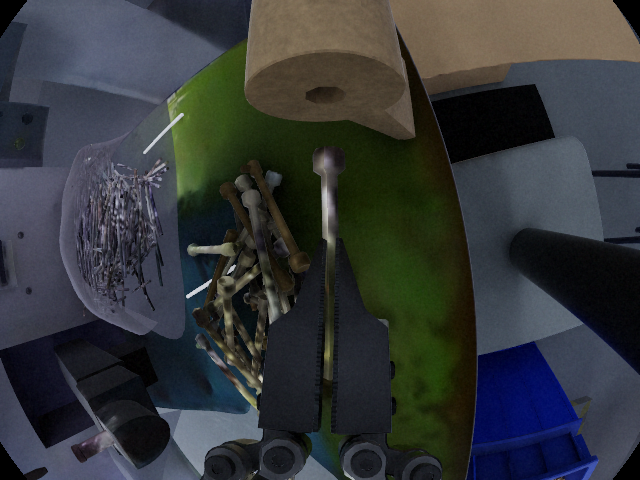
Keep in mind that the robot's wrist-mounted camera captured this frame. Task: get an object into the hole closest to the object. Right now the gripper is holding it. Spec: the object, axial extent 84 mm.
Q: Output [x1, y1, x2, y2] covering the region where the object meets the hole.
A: [210, 40, 470, 300]
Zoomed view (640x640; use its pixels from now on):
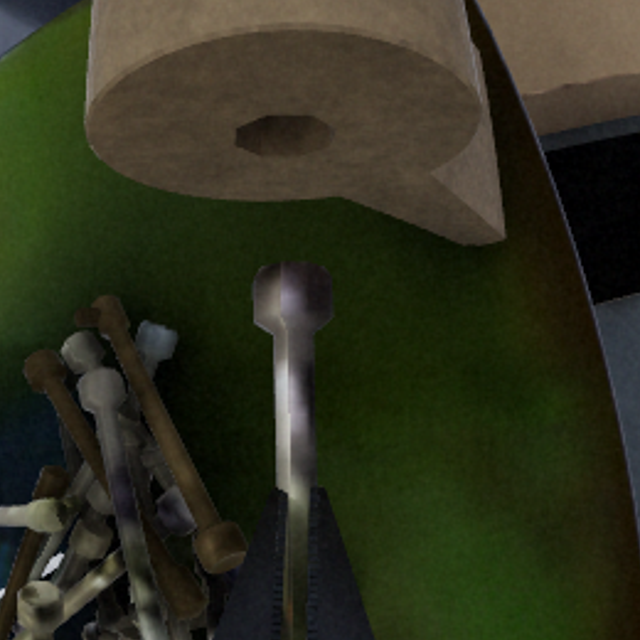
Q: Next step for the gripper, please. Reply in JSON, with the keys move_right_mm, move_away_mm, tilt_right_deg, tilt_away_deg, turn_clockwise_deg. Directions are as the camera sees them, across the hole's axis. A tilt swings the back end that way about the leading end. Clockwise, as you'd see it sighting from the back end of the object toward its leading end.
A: {"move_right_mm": 0.0, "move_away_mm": -0.3, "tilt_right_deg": 1, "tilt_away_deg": 1, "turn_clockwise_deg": 0}
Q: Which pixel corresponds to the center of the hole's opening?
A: (284, 136)
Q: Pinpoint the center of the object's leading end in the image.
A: (291, 270)
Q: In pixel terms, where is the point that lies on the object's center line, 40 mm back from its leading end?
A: (298, 563)
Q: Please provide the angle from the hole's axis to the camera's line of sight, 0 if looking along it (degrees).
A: 64°
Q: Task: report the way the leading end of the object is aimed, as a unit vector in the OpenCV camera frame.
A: [-0.02, -1.00, -0.09]
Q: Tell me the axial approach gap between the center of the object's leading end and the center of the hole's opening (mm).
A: 20.2 mm
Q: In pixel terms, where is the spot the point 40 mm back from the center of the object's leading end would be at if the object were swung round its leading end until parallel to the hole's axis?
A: (303, 562)
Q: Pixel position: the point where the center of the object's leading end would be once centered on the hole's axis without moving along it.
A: (291, 269)
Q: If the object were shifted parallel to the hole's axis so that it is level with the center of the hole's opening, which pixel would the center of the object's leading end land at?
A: (284, 137)
